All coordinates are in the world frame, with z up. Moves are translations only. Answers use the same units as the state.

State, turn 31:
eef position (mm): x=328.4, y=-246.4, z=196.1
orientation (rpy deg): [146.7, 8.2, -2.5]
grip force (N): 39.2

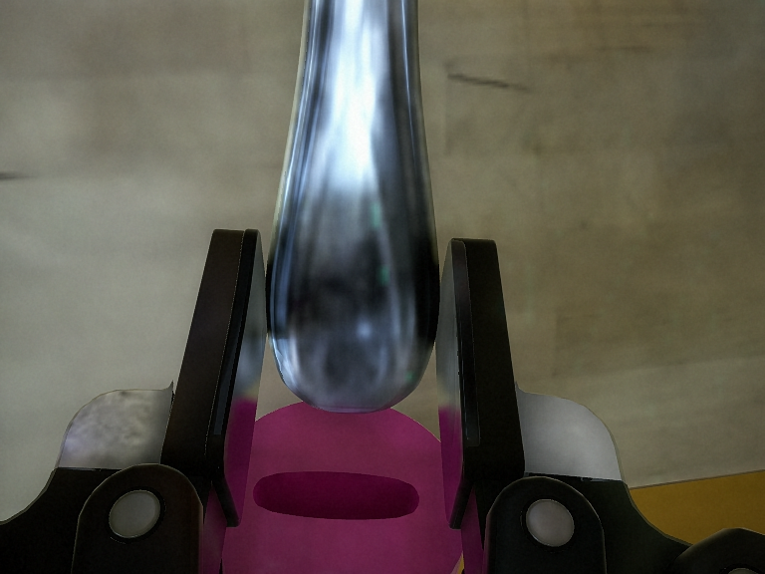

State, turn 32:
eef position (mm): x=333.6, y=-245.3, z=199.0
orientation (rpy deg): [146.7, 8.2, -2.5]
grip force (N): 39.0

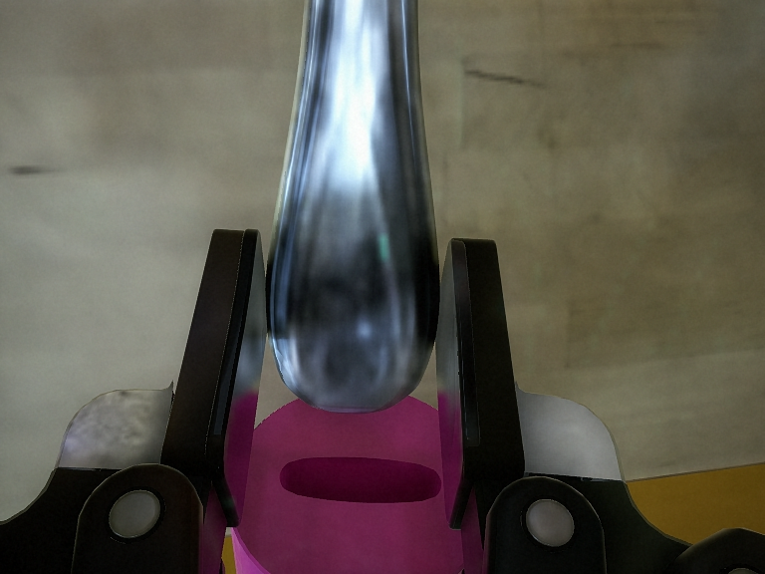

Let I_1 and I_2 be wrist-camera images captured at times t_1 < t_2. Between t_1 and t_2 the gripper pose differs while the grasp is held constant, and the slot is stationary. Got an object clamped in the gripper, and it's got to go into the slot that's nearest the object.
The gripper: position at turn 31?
x=328.4, y=-246.4, z=196.1
